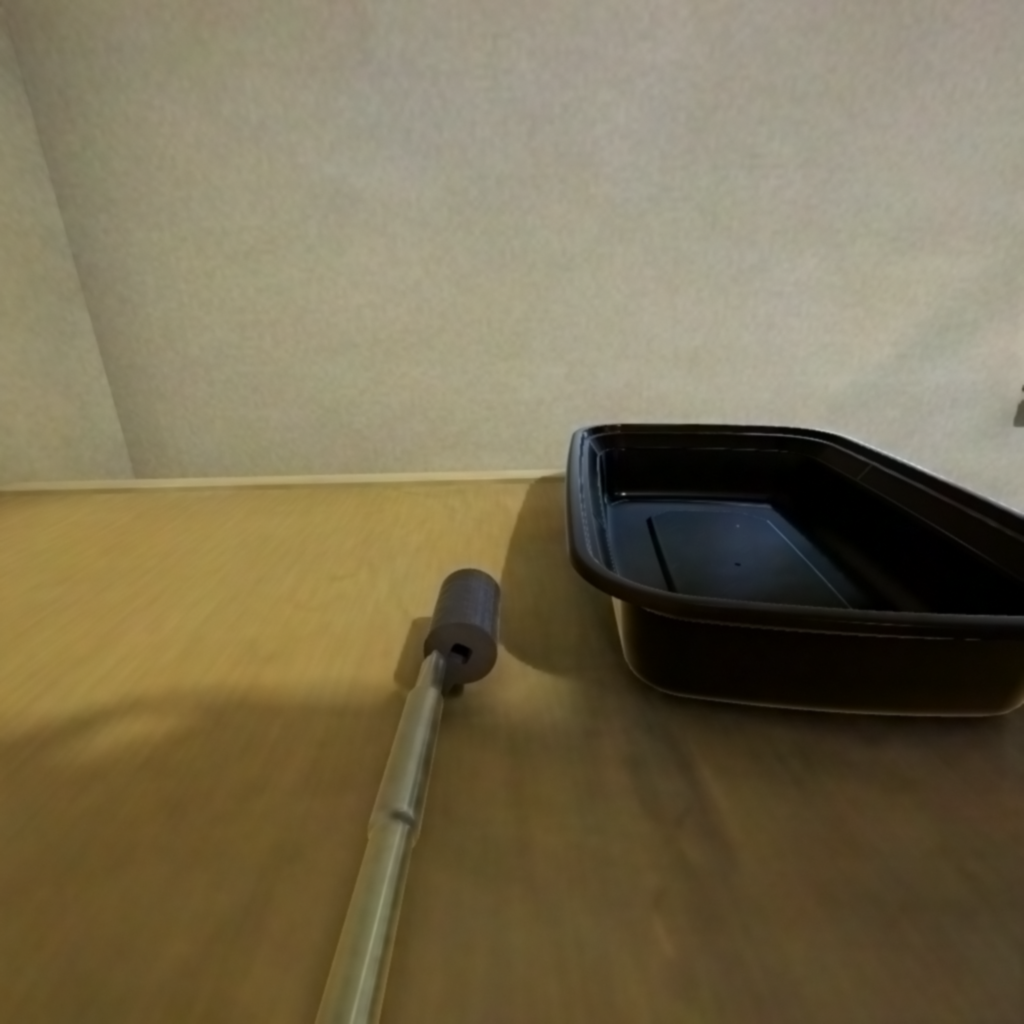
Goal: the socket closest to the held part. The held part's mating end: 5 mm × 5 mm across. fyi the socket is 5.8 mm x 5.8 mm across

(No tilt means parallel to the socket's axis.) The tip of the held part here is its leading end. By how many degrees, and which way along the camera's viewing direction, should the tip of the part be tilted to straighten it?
9° toward the camera

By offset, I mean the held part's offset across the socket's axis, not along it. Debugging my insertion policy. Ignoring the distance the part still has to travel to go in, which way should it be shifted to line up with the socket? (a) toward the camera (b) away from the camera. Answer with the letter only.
b

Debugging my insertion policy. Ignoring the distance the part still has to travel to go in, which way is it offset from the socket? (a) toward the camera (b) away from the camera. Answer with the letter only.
a

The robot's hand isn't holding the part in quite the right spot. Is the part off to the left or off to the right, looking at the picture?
It's off to the left.

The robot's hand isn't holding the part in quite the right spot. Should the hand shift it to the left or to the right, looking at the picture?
It should shift it to the right.

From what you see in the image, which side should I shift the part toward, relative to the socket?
The right

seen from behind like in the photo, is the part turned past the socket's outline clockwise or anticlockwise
clockwise

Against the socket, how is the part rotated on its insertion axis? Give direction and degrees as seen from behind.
Clockwise 14°
